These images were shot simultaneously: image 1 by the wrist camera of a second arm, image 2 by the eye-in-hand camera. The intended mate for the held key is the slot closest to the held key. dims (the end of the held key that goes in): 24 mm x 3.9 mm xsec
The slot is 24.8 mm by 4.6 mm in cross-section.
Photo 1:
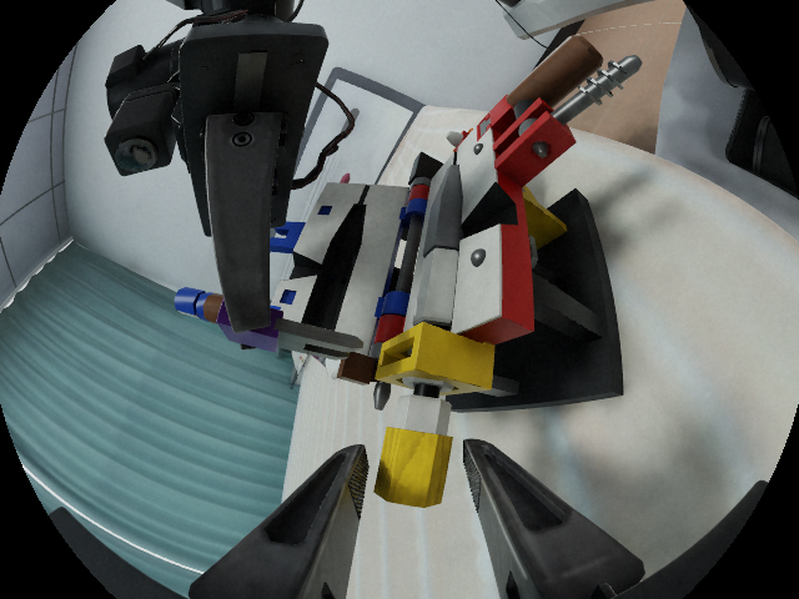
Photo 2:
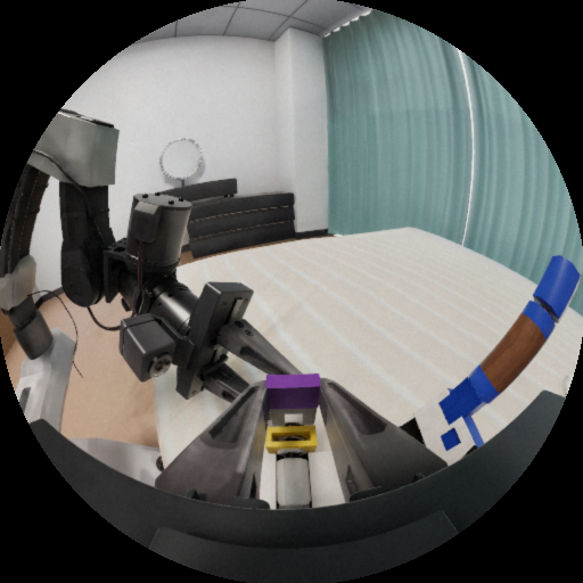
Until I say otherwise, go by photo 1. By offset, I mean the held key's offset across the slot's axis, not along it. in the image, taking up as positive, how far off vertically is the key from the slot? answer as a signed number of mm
-3.7 mm
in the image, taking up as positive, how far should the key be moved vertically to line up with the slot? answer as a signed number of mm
+3.7 mm
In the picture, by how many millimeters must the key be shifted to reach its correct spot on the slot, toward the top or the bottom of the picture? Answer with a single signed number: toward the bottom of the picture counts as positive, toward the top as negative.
-3.7 mm
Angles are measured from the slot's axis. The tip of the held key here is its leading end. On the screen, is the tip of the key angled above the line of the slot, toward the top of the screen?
Yes
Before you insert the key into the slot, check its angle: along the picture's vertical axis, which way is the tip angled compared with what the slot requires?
Up
